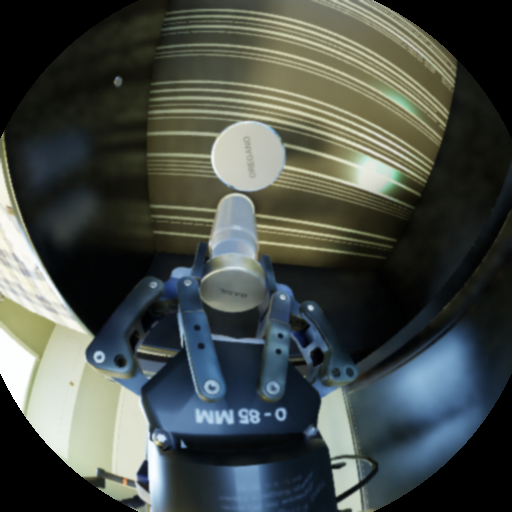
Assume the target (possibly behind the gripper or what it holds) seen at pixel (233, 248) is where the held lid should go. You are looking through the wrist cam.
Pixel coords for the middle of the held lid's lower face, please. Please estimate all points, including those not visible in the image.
(232, 278)
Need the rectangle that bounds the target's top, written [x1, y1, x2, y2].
[208, 227, 258, 267]
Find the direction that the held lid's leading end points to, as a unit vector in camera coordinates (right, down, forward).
[-0.07, -0.63, 0.77]
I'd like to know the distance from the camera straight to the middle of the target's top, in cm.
16.3 cm
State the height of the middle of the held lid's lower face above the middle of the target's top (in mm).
37.1 mm
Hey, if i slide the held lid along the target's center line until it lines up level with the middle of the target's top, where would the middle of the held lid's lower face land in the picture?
(234, 245)
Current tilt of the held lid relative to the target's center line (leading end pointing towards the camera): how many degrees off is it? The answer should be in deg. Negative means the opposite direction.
-1
